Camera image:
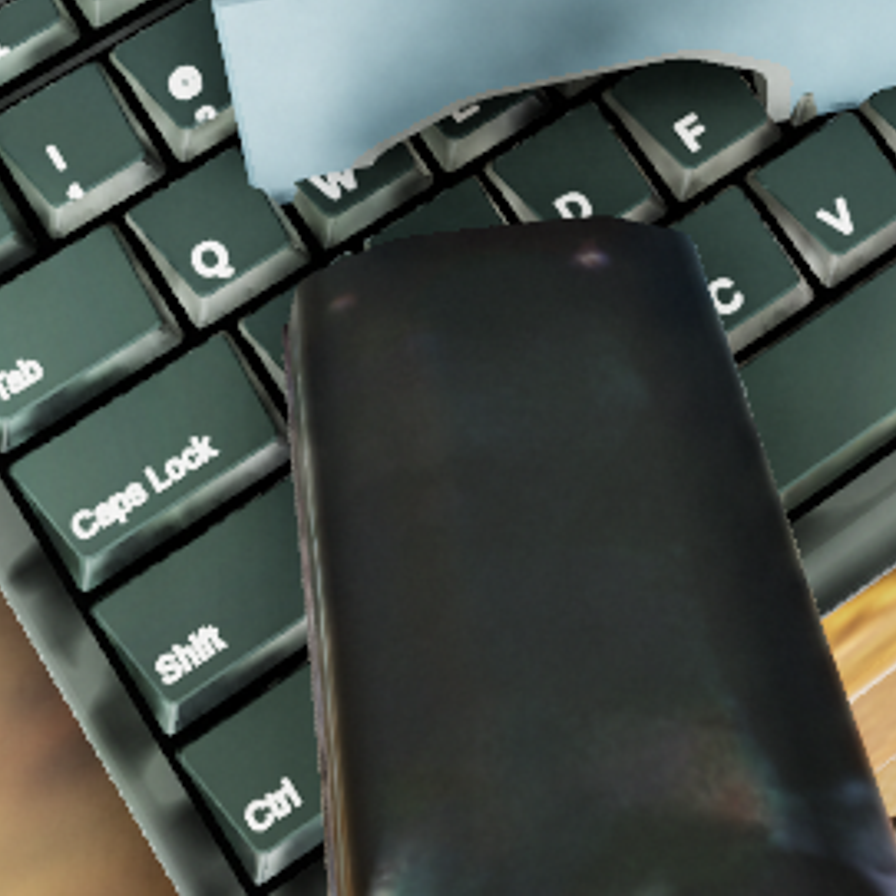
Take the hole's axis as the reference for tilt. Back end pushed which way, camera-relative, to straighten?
Away from the camera.
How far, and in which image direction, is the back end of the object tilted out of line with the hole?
4.9° to the left
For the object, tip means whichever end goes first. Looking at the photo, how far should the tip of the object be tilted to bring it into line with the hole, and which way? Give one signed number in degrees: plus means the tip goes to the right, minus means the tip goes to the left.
-4.9°
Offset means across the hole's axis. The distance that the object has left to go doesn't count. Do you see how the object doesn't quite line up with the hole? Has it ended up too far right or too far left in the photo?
It's ended up too far left.
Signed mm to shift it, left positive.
-14.5 mm
